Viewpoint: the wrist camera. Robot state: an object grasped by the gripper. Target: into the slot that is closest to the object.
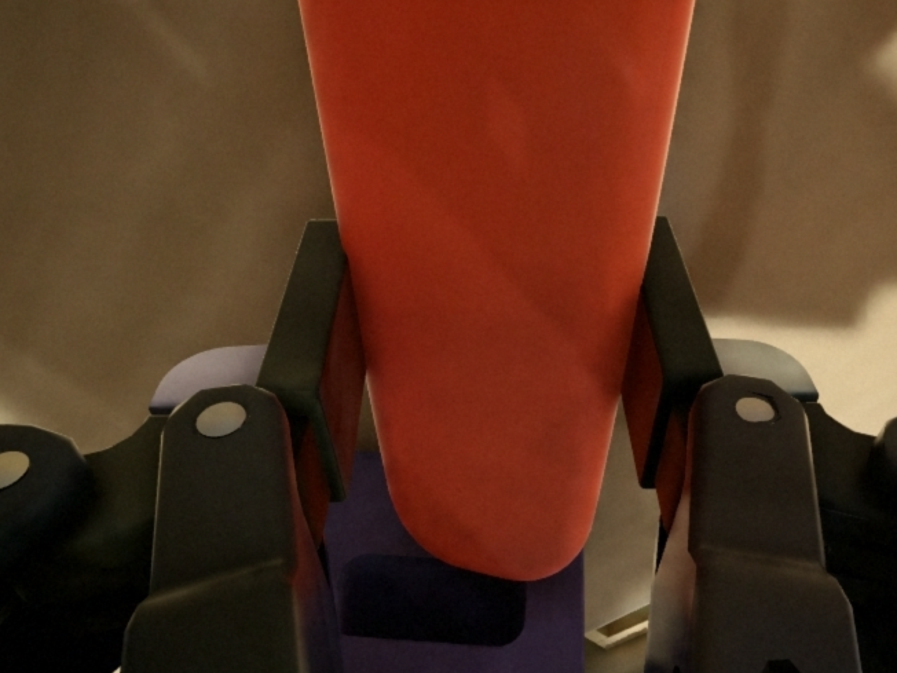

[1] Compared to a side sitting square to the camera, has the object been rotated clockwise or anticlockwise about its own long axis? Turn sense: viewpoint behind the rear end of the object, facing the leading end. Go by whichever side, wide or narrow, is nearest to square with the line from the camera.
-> clockwise

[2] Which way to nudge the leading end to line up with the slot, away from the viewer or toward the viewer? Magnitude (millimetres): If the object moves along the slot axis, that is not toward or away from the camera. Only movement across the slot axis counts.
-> toward, 4.2 mm

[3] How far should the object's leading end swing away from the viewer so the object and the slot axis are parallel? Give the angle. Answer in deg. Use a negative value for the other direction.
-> -0.4

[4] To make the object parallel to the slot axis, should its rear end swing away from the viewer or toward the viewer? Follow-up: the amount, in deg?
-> away, 0.4 degrees

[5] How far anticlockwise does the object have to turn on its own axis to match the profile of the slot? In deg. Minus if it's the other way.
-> 10.8

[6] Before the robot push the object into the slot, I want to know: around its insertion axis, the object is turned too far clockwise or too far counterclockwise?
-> Too far clockwise

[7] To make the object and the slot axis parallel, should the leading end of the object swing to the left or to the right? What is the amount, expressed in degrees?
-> left, 0.1 degrees

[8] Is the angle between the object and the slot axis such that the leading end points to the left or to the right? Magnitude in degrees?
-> right, 0.1 degrees

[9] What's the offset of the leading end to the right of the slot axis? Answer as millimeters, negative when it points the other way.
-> 14.4

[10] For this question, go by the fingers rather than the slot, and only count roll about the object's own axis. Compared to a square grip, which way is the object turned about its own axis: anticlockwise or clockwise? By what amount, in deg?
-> clockwise, 17.3 degrees
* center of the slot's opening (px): (430, 597)
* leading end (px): (495, 545)
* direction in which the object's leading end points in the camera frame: [-0.03, 0.74, 0.67]
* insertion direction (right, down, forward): [-0.03, 0.75, 0.66]
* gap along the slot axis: 11.6 mm
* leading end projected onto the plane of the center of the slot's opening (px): (495, 576)
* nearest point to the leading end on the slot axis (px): (426, 566)
